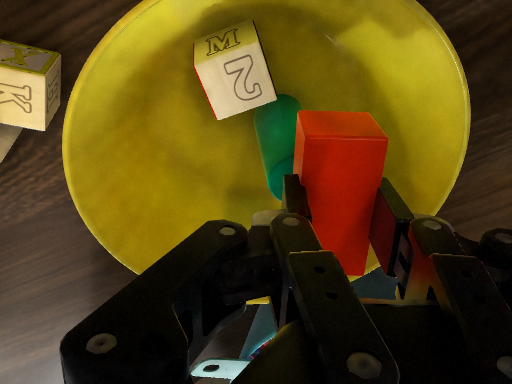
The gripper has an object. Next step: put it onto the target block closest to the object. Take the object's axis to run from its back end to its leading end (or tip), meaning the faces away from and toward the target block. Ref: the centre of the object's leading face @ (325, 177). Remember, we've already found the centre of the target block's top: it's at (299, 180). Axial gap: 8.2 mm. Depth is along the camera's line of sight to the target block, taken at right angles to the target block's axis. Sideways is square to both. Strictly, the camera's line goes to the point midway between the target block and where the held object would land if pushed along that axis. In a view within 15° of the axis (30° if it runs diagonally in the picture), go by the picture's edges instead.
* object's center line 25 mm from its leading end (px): (334, 206)
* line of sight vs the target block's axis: 38.2°
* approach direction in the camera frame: [-0.11, -0.61, 0.79]
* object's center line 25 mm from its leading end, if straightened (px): (340, 215)
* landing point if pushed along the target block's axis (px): (321, 167)
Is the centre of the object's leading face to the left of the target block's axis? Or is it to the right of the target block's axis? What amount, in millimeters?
right, 11 mm
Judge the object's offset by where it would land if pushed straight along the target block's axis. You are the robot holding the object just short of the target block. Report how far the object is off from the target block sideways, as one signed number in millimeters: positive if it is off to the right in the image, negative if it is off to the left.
+11 mm
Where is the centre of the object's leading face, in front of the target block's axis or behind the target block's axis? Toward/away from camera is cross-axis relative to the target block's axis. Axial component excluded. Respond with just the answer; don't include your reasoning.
in front
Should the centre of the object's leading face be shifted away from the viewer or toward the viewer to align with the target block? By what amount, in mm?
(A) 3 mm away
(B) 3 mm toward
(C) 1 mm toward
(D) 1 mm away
A
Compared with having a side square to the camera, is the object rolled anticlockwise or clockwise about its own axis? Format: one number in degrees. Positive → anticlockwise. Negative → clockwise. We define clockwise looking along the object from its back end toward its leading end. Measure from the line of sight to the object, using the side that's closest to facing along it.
-21.9
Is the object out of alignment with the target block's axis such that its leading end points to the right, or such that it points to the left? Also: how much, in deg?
right, 2.4°
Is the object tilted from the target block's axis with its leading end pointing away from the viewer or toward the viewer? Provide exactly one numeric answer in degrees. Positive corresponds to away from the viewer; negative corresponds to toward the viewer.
11.6
